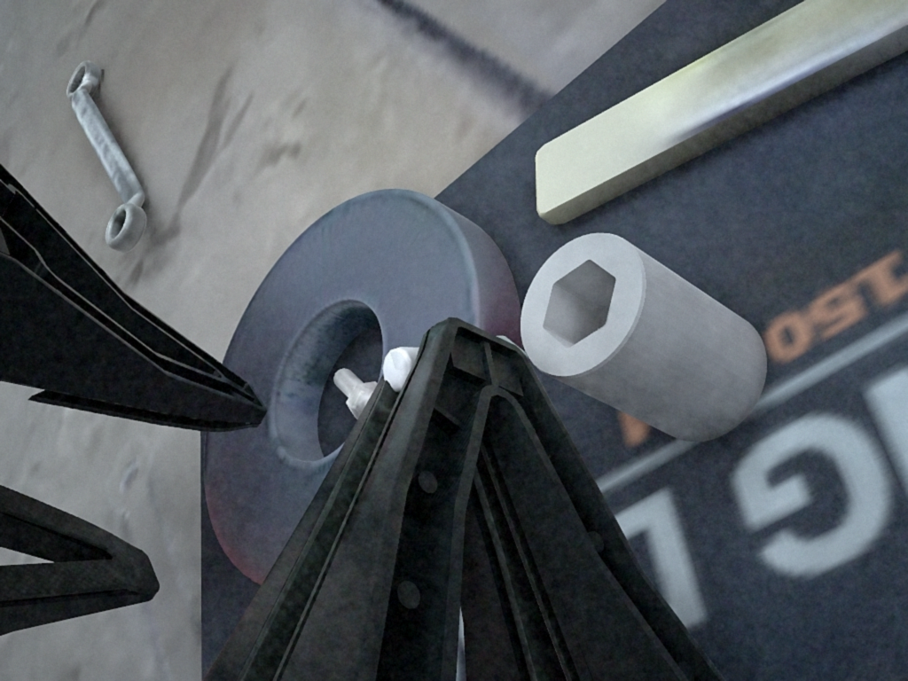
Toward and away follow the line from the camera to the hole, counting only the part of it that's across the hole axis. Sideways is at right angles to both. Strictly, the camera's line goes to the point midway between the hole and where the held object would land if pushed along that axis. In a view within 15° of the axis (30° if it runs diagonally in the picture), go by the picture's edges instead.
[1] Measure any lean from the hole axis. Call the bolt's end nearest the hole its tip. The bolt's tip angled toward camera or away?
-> away

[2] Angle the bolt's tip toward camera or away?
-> toward

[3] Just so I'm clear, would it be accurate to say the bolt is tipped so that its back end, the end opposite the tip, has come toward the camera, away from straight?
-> Yes

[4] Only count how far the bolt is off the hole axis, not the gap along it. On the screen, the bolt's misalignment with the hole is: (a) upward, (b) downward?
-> (b) downward

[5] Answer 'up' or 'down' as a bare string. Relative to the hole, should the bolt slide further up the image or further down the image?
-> up

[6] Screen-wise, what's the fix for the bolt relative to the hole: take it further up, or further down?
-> Take it further up on the screen.

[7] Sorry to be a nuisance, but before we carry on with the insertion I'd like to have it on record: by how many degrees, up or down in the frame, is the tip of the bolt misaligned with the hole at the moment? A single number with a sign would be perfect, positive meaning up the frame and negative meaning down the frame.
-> +17°
